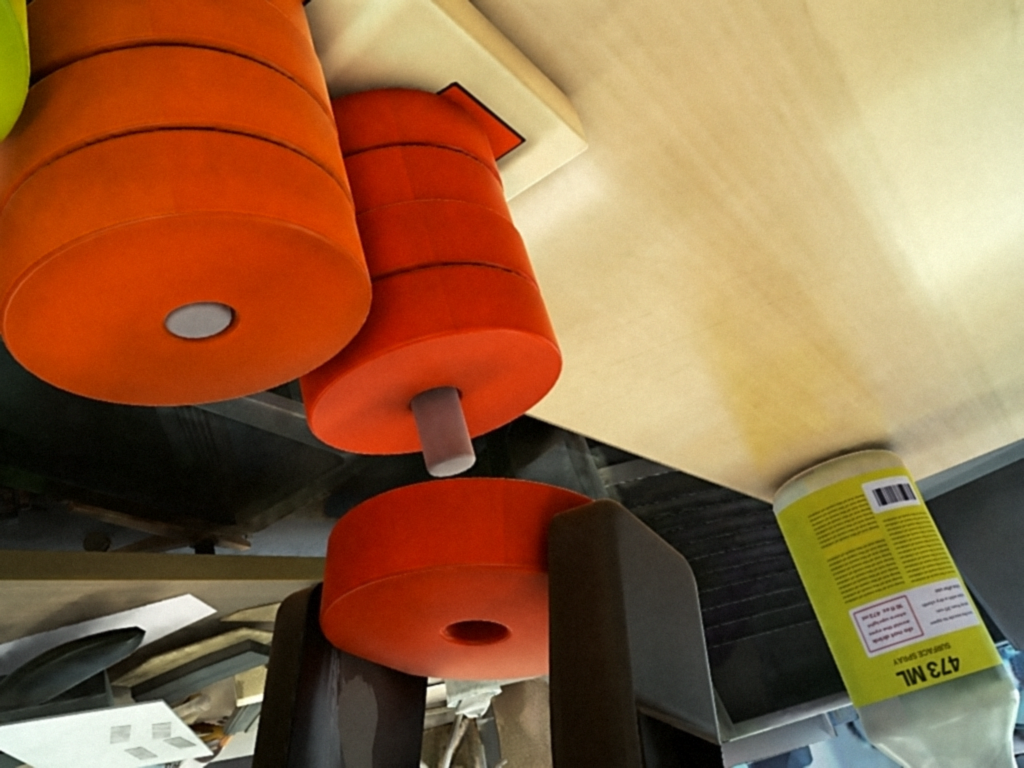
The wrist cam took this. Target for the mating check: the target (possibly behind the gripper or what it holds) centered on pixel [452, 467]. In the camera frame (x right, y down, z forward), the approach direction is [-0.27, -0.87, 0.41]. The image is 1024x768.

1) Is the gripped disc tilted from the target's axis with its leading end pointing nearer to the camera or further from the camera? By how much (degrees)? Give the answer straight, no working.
Further, 11°
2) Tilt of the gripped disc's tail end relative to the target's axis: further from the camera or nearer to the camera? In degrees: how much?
Nearer, 11°
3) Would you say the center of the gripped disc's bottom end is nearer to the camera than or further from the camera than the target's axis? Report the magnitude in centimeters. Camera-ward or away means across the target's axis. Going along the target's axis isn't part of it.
Nearer, 0.86 cm
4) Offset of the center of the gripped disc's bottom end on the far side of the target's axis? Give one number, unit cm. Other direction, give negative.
-0.86
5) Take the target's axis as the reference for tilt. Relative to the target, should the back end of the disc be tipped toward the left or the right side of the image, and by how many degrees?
Toward the right side, 14 degrees
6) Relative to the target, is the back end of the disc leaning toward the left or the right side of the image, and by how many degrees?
Toward the left side, 14 degrees
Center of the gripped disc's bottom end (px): [481, 550]
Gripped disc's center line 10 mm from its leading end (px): [480, 629]
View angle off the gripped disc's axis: 65°
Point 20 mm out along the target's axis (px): [489, 609]
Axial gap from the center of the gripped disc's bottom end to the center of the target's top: 1.46 cm
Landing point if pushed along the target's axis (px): [452, 443]
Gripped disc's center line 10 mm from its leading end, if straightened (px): [502, 630]
